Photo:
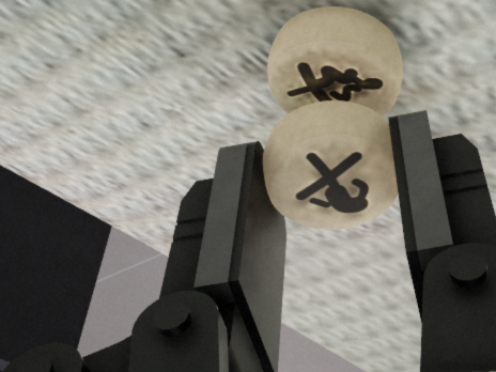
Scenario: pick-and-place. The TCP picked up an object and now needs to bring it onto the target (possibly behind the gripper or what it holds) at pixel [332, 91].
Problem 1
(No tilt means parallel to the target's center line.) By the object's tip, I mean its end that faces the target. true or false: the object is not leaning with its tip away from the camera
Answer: false
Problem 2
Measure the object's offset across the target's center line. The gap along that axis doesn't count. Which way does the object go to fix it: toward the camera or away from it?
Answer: Toward the camera, 5.8 mm.
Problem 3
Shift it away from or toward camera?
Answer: Toward
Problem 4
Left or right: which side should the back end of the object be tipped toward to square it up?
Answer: Left
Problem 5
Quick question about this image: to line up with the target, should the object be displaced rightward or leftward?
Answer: It should be displaced leftward.
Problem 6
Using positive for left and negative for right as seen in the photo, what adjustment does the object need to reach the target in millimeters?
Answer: +0.8 mm
